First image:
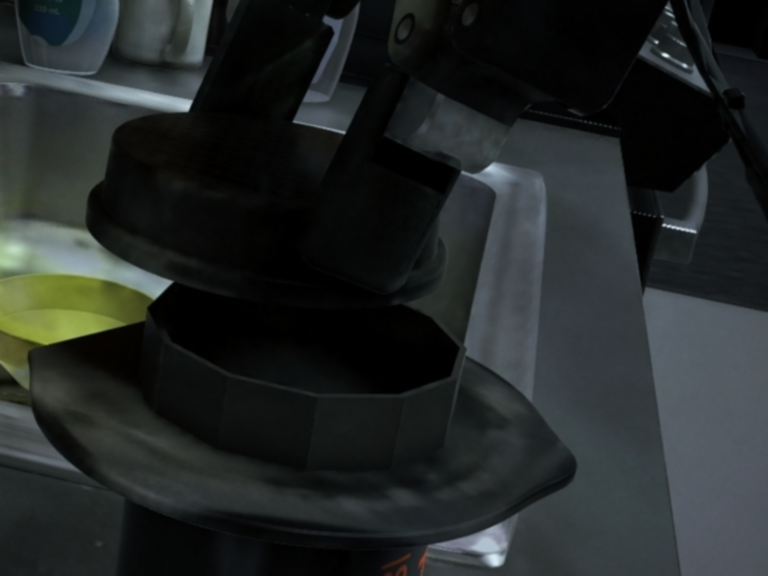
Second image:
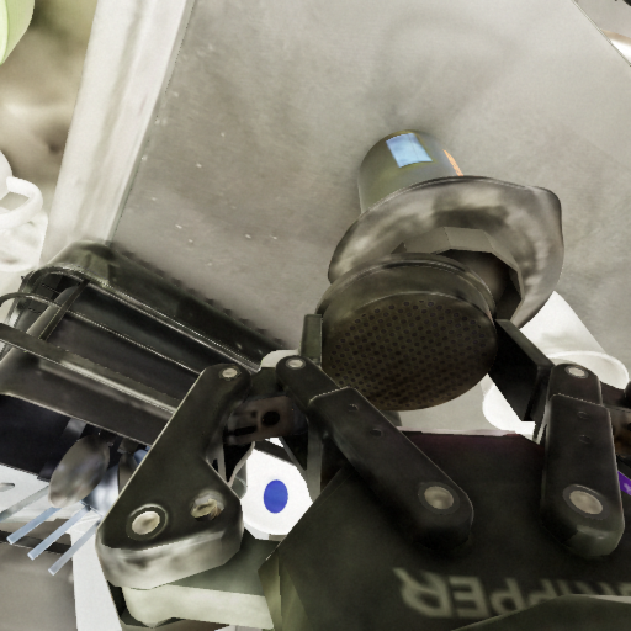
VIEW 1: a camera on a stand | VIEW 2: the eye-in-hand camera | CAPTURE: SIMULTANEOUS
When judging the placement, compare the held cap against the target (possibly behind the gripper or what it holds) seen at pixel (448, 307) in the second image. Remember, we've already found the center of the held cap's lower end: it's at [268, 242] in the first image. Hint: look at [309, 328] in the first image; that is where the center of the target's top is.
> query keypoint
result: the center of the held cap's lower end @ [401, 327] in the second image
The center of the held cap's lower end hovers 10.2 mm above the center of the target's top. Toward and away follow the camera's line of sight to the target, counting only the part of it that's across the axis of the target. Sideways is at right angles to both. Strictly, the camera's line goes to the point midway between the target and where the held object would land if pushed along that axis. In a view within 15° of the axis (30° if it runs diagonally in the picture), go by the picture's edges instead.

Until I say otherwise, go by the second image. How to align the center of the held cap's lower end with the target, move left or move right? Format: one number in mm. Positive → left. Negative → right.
-20.7
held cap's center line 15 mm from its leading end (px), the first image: [279, 172]
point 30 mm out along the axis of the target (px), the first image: [334, 183]
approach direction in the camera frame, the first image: [-0.17, 0.93, 0.33]
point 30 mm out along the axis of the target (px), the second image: [465, 360]
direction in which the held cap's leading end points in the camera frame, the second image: [0.02, -0.67, 0.74]
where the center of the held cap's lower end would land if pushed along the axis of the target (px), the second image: [398, 311]
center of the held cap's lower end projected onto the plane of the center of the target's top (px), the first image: [261, 288]
